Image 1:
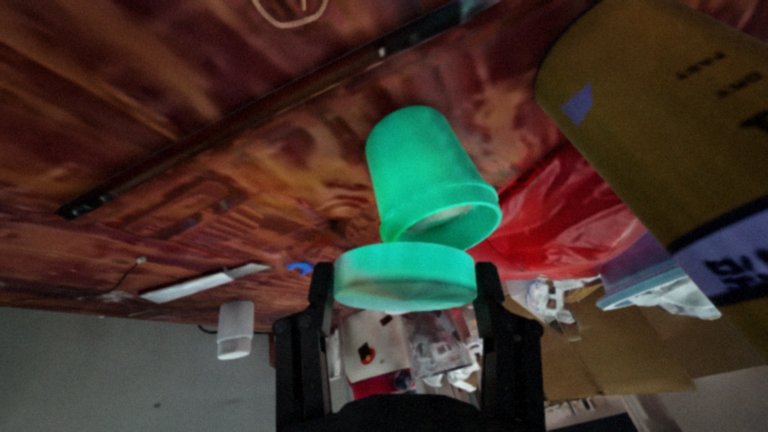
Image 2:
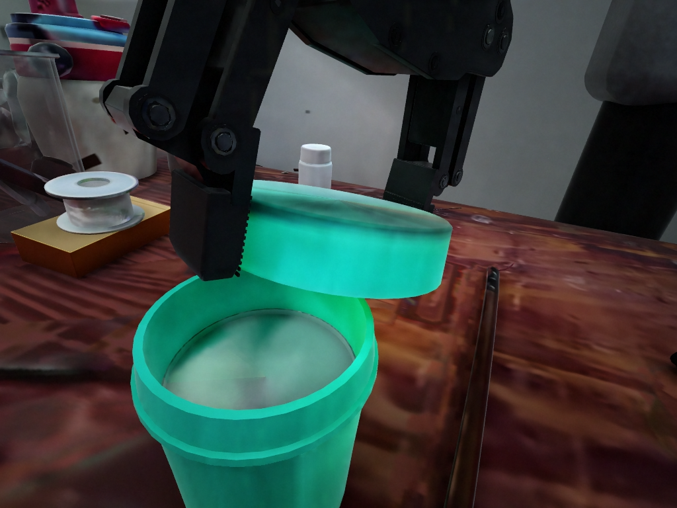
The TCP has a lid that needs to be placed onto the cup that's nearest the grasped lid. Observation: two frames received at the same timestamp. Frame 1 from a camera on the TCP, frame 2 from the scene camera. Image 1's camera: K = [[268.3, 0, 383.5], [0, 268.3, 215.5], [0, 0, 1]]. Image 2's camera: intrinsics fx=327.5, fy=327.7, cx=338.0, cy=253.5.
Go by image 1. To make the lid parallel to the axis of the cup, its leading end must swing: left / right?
left
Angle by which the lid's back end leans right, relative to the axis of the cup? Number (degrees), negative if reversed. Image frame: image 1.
-14.4
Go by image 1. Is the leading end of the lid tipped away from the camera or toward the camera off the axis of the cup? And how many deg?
1.1 deg toward
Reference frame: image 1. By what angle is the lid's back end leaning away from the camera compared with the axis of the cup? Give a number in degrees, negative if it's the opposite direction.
1.1
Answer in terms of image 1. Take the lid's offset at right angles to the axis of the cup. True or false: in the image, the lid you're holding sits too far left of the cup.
True
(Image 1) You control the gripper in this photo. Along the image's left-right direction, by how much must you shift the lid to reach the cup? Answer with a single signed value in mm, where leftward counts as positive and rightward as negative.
-24.6 mm
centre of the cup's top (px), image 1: (445, 237)
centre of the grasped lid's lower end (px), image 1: (403, 268)
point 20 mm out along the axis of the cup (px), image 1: (459, 273)
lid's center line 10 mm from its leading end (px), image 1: (403, 288)
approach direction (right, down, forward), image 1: [-0.23, -0.82, 0.53]
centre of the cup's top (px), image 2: (262, 315)
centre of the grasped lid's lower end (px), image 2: (329, 251)
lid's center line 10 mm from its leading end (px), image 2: (335, 218)
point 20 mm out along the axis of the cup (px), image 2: (258, 248)
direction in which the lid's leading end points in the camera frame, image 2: [-0.18, 0.95, 0.27]
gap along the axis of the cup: 10.5 mm
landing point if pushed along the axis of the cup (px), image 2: (327, 280)
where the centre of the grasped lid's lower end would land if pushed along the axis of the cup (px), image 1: (397, 248)
